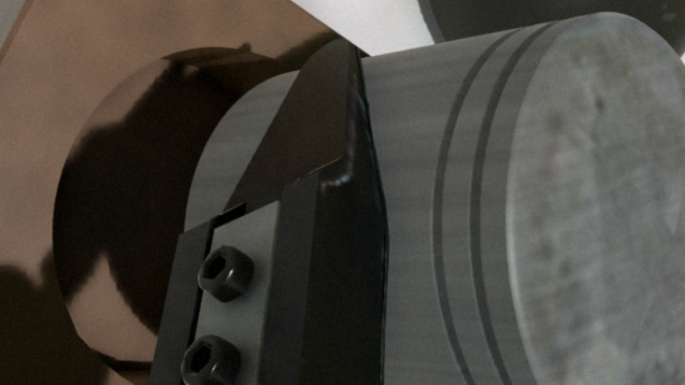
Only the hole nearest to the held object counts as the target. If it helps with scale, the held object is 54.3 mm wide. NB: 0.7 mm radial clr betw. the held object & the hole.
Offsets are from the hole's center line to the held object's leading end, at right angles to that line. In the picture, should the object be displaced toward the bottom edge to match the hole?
No
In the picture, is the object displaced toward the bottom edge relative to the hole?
Yes
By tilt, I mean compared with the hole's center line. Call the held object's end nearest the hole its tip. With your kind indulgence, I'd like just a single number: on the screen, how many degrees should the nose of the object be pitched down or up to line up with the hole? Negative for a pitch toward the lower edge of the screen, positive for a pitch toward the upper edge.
+6.0°
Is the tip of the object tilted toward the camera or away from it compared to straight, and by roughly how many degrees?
Toward the camera, 7.9°
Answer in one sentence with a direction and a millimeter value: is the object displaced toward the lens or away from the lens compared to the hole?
It is displaced 12 mm away from the lens.
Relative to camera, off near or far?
Far
